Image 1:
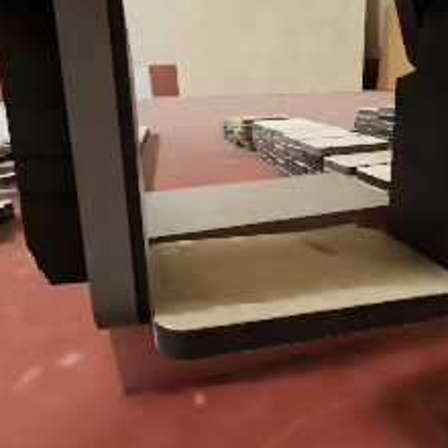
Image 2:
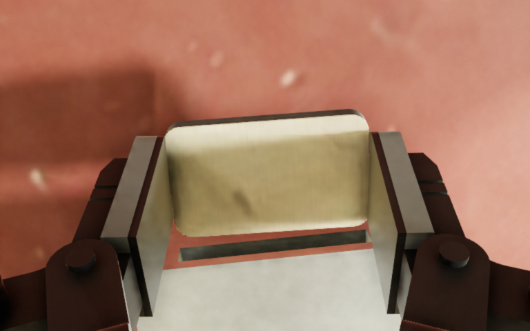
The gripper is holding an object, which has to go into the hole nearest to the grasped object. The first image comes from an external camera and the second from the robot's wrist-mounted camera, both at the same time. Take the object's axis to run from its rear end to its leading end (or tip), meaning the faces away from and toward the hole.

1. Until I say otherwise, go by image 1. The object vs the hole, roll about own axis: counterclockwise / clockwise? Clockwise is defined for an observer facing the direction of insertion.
Clockwise

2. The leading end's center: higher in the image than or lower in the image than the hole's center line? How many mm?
4.7 mm higher

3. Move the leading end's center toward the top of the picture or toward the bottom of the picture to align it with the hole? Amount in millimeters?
4.7 mm down

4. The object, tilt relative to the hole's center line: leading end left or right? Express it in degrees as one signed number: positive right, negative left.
0

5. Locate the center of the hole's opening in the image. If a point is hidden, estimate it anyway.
(256, 252)

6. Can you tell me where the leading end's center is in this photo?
(268, 245)

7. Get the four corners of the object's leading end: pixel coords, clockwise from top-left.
(149, 243), (368, 226), (365, 247), (151, 267)

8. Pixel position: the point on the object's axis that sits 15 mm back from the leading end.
(298, 278)

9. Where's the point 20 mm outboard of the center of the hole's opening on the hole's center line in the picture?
(291, 295)

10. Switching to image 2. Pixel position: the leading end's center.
(273, 227)

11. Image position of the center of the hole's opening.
(274, 245)

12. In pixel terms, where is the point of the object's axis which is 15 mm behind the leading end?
(268, 172)

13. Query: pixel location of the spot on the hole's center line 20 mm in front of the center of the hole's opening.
(268, 174)

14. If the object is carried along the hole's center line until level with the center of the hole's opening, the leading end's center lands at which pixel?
(275, 254)

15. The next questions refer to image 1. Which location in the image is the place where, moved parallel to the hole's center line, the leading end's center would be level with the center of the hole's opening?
(256, 232)
